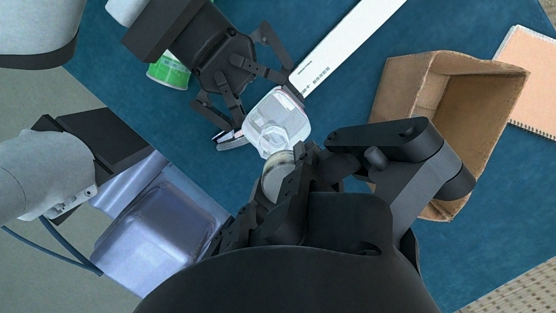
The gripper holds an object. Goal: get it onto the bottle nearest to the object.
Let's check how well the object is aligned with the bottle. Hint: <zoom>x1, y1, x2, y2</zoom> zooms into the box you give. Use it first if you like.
<zoom>200, 110, 320, 230</zoom>
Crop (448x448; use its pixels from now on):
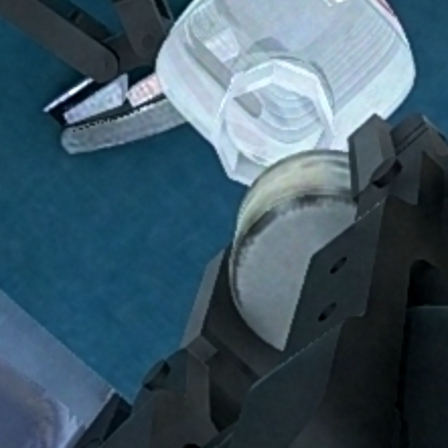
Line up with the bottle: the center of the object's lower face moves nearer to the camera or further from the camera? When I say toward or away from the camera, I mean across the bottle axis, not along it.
Nearer
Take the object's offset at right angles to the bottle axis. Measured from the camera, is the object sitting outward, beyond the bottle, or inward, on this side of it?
Outward
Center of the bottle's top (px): (272, 136)
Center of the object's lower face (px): (323, 230)
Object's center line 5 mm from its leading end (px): (323, 241)
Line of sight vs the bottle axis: 16°
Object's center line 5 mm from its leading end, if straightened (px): (323, 241)
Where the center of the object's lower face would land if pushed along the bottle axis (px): (321, 180)
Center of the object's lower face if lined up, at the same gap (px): (265, 180)
